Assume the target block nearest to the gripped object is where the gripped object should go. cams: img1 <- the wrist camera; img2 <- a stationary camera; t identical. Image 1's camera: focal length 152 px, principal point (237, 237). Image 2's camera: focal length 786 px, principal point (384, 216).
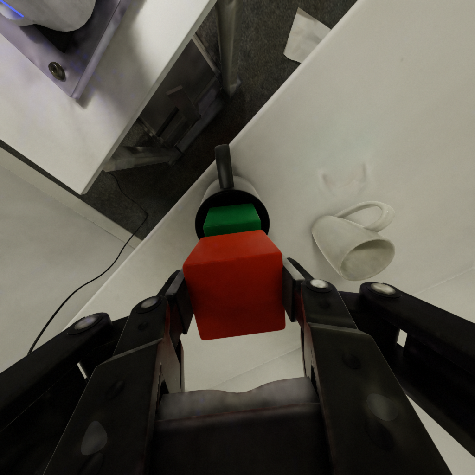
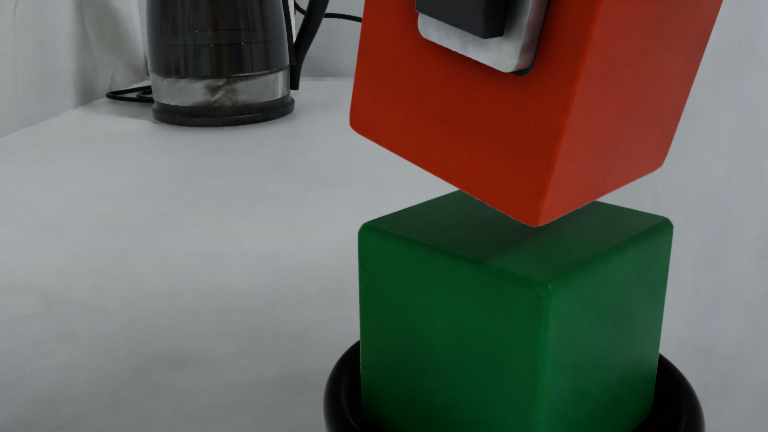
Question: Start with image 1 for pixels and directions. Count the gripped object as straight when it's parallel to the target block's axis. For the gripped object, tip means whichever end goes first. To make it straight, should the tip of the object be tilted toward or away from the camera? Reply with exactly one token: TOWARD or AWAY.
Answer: TOWARD
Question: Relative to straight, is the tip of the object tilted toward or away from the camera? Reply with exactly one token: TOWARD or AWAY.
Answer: AWAY
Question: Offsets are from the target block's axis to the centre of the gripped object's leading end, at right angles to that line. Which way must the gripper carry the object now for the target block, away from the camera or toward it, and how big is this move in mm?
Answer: Toward the camera, 3 mm.
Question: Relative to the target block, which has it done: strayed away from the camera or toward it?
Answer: away
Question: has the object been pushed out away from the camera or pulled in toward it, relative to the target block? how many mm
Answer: pushed out away from the camera, 3 mm
